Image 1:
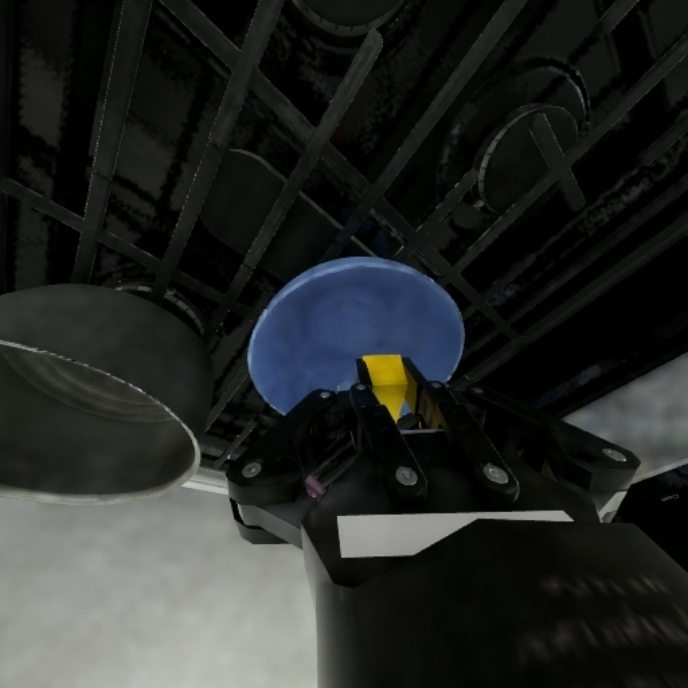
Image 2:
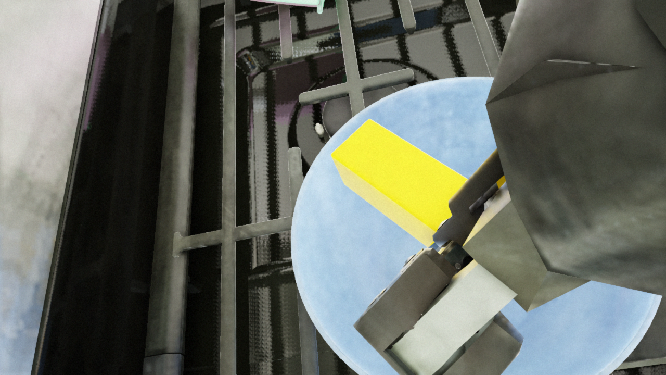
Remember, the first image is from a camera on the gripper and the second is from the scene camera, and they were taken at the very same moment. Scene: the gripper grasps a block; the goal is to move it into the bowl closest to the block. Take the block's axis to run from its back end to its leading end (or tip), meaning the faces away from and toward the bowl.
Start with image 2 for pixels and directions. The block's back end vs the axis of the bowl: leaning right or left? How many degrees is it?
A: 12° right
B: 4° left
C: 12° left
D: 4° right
B
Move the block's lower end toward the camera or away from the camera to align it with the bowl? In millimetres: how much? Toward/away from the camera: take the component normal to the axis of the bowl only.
0 mm
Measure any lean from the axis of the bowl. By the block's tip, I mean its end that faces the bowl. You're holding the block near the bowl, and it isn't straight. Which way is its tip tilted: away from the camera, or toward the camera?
toward
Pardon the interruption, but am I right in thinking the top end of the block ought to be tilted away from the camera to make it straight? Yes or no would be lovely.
No
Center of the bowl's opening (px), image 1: (359, 367)
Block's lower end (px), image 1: (375, 389)
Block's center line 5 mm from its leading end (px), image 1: (376, 394)
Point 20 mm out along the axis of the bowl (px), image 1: (362, 385)
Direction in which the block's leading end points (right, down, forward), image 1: [-0.06, -0.69, 0.72]
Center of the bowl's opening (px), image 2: (461, 219)
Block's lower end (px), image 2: (422, 209)
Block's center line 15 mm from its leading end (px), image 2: (417, 192)
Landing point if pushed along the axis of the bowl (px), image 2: (423, 221)
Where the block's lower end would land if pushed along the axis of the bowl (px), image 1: (372, 378)
